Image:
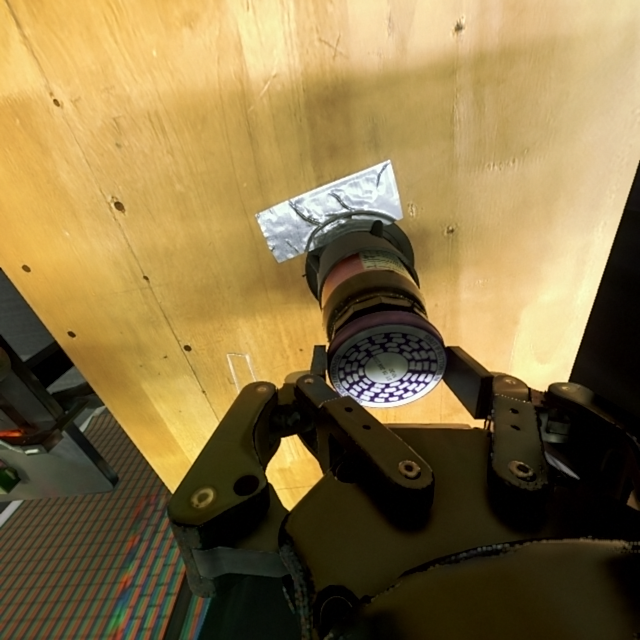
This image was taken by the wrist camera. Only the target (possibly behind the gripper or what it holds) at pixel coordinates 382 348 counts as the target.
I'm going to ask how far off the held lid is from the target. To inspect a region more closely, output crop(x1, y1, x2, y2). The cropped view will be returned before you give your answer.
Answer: crop(260, 260, 460, 460)
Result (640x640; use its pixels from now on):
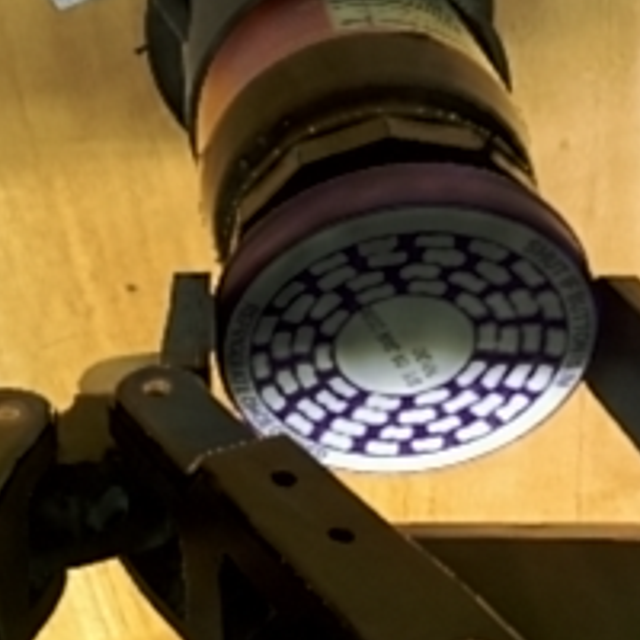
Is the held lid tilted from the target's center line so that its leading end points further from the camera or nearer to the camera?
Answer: nearer
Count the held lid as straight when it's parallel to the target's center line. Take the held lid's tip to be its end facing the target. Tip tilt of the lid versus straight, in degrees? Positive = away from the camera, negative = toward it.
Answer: -5°
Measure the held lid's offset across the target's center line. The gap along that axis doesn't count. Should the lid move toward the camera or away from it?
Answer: toward
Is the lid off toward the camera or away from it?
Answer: away
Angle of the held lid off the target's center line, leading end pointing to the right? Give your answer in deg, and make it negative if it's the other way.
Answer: 1
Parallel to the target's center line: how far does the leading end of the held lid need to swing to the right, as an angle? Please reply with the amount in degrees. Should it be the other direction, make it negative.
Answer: -1
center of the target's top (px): [391, 283]
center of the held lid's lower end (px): [396, 317]
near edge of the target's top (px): [351, 143]
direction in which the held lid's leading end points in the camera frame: [0.01, -0.57, 0.82]
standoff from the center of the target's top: 6 mm
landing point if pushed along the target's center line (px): [391, 298]
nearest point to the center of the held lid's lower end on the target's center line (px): [396, 302]
